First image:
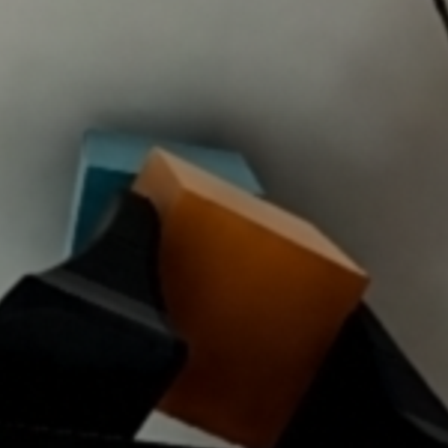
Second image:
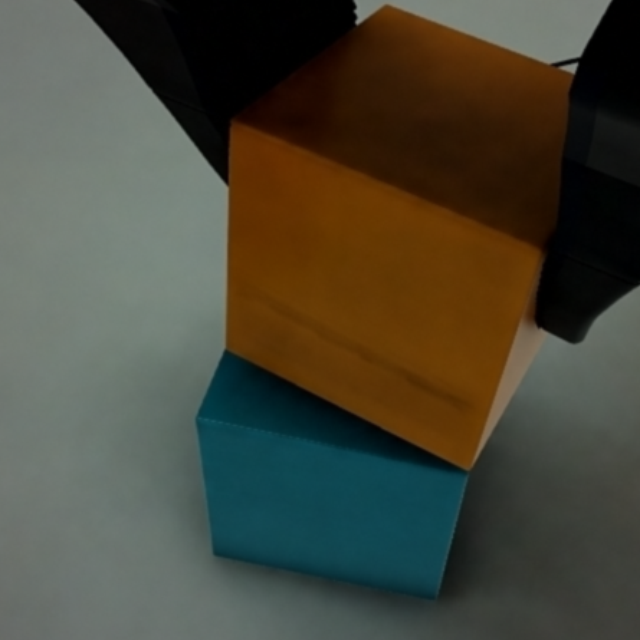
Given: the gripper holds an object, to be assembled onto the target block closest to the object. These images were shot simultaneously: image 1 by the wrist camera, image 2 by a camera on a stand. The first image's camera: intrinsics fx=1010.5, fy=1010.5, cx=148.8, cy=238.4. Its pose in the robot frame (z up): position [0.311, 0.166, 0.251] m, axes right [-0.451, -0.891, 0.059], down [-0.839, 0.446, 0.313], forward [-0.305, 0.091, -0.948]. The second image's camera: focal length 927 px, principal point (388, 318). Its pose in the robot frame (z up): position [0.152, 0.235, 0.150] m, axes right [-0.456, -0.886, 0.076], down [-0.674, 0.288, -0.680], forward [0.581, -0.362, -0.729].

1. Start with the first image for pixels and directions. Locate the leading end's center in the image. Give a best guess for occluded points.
(191, 265)

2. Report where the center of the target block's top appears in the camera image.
(159, 267)

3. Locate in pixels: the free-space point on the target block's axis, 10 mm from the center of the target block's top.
(163, 282)

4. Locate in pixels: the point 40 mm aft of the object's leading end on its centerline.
(227, 329)

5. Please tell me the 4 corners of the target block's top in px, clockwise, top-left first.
(85, 164), (268, 196), (228, 362), (54, 335)

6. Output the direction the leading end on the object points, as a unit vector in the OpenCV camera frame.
[-0.12, -0.27, 0.96]

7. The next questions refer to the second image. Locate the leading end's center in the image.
(403, 327)

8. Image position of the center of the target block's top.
(359, 345)

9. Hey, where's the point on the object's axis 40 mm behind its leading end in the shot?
(451, 106)

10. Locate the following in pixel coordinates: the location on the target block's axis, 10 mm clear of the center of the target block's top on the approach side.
(362, 301)

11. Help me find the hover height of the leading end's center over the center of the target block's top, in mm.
3.1 mm

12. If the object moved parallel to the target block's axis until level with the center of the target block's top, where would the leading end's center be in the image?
(402, 340)

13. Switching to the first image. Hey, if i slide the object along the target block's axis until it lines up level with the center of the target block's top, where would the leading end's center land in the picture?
(190, 260)

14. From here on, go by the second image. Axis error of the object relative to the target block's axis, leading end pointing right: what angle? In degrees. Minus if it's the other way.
-3

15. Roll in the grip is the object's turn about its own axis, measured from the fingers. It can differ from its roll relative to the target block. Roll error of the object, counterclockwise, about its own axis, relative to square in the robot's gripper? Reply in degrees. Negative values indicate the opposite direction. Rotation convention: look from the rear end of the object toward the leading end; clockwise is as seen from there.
-1

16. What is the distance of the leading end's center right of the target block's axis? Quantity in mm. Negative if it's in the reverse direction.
+6.7

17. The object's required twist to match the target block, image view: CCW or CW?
CCW

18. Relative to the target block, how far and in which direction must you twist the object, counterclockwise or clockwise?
Twist it 17° counterclockwise.

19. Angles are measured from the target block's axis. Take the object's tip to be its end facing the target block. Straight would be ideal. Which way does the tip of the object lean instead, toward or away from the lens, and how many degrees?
Toward the lens, 3°

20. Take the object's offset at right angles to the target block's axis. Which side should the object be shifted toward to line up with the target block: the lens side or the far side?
the lens side

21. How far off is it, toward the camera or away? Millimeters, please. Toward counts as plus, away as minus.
-2.0 mm

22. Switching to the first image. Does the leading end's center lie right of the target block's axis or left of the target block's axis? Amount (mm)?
right, 6.9 mm

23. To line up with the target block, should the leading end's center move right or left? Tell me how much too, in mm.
left, 6.9 mm
